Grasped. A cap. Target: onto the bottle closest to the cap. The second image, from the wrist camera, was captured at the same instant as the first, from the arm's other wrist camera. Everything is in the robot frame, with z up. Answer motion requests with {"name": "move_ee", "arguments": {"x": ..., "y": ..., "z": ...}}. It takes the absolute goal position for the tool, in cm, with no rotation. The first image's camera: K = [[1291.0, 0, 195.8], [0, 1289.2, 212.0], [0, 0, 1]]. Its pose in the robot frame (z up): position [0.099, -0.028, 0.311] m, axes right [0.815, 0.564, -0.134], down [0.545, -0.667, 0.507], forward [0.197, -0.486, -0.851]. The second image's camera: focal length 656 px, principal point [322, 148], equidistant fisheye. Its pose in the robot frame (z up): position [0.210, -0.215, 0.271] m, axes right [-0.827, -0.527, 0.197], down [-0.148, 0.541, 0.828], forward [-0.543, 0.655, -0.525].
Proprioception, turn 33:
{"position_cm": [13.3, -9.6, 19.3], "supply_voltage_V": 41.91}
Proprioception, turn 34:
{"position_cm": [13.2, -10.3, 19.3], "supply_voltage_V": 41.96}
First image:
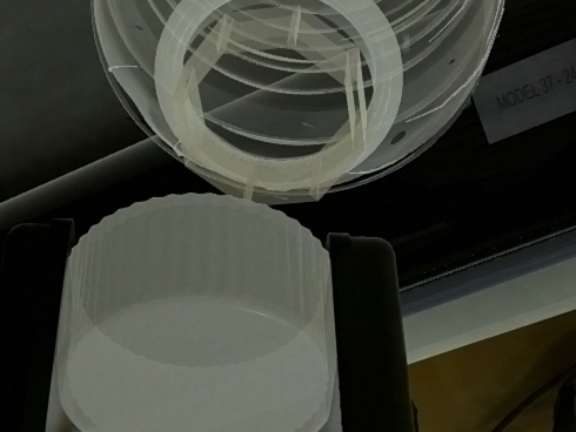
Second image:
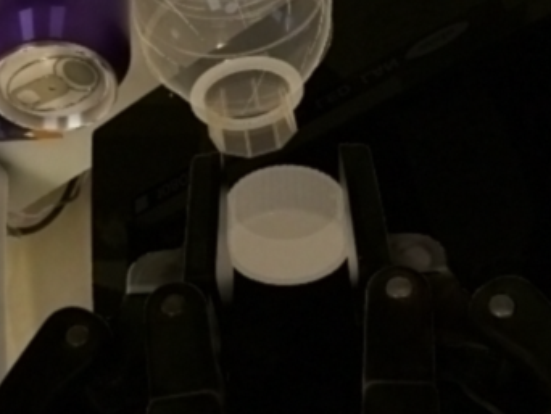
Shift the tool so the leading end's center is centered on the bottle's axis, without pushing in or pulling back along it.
{"name": "move_ee", "arguments": {"x": 13.2, "y": -9.5, "z": 19.3}}
